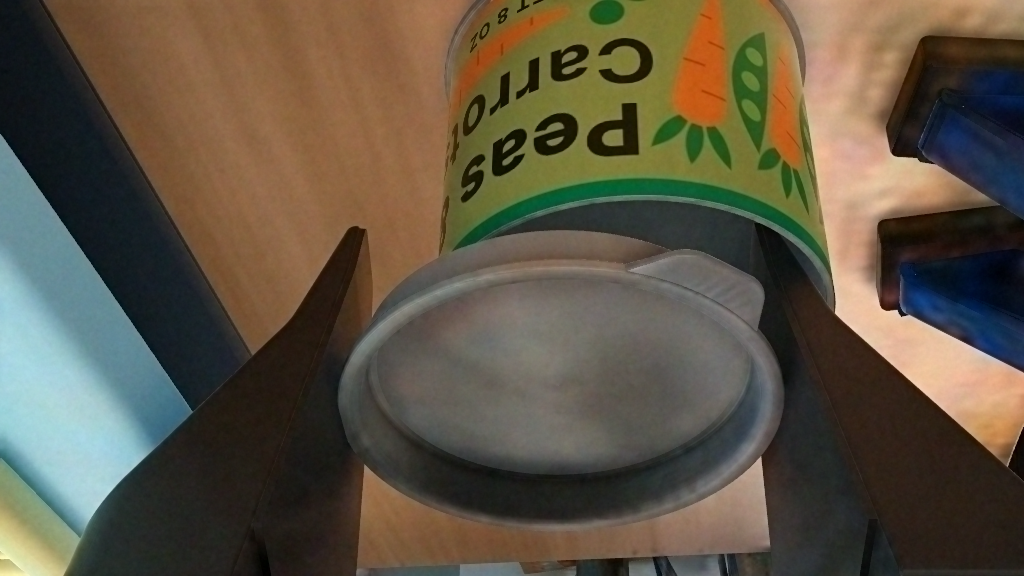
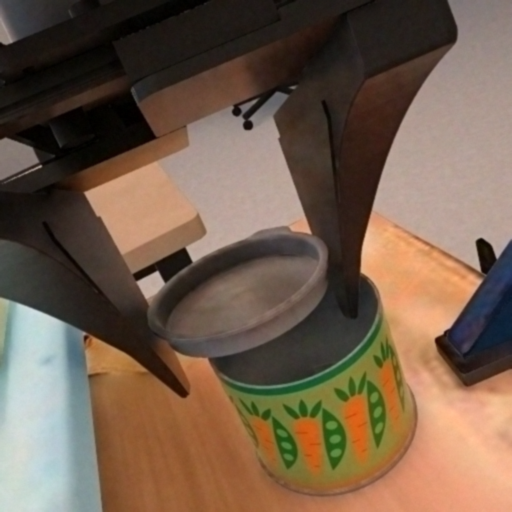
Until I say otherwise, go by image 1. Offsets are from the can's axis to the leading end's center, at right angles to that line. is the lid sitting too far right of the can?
no
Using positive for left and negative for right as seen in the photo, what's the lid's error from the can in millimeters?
+11.5 mm
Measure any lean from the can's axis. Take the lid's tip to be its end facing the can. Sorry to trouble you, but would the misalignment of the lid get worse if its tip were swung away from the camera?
Yes
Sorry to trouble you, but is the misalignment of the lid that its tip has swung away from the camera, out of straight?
Yes
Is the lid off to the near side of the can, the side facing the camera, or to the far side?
near
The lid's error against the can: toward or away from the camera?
Toward
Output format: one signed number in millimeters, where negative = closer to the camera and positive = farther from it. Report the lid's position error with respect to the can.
-5.1
